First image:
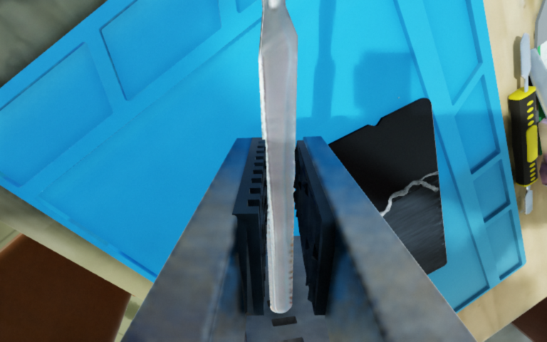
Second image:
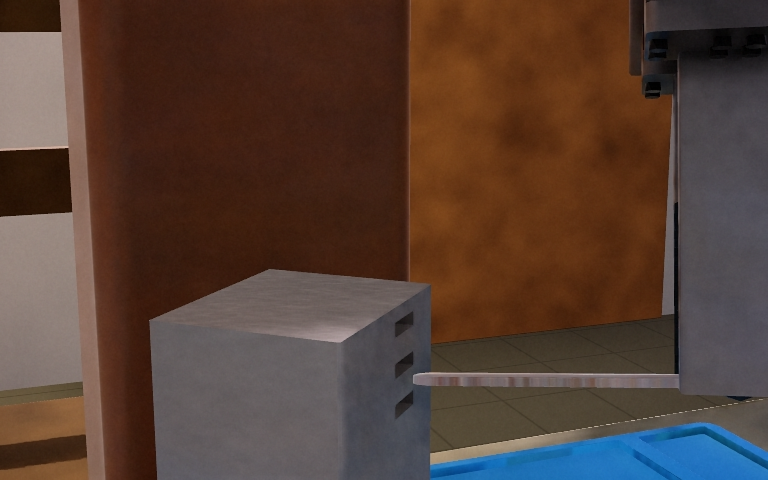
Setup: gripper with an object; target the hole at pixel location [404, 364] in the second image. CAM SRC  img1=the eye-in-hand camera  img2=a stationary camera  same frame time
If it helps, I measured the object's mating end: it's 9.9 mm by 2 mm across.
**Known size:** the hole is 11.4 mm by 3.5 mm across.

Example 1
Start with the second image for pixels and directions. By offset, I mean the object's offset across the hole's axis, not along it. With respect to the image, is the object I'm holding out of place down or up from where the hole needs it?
down

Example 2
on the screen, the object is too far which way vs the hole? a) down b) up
a

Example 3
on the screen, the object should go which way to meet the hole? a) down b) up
b

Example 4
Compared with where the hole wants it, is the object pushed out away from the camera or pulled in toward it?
Pushed out

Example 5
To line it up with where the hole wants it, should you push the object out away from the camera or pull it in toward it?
Pull in

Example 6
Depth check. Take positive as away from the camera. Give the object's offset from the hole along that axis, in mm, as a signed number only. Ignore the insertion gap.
+2.3

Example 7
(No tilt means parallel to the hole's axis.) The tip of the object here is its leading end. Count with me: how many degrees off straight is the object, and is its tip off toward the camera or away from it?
8 degrees, toward the camera.

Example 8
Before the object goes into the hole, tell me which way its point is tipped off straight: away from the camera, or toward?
Toward

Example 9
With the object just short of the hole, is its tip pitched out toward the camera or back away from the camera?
Out toward the camera

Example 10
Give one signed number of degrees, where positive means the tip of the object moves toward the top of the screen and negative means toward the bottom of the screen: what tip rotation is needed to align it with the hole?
7

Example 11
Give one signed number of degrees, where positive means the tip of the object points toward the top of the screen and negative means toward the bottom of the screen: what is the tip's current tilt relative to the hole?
-7
